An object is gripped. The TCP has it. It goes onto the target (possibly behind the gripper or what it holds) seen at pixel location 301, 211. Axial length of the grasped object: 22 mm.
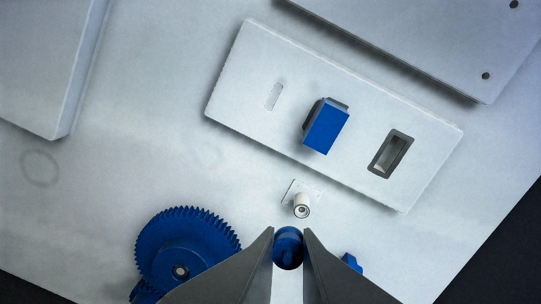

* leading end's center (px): (288, 241)
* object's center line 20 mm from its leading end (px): (287, 258)
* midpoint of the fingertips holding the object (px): (290, 241)
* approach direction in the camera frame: [0.08, -0.30, 0.95]
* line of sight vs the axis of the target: 28°
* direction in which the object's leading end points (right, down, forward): [0.08, -0.06, 0.99]
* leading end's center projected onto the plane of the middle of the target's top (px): (290, 215)
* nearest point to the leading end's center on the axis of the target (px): (301, 237)

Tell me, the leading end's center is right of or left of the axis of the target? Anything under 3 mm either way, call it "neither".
left

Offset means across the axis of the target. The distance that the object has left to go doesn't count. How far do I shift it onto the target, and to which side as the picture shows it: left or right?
6 mm to the right

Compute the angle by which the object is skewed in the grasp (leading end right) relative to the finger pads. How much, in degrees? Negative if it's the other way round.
0

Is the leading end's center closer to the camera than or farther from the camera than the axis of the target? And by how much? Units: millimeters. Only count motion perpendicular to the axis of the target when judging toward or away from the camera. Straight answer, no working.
farther, 3 mm

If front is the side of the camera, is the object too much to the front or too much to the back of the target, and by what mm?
Too much to the back, 3 mm.

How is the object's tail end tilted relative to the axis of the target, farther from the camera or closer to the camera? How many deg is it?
closer, 14°

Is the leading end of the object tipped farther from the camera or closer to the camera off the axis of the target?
farther
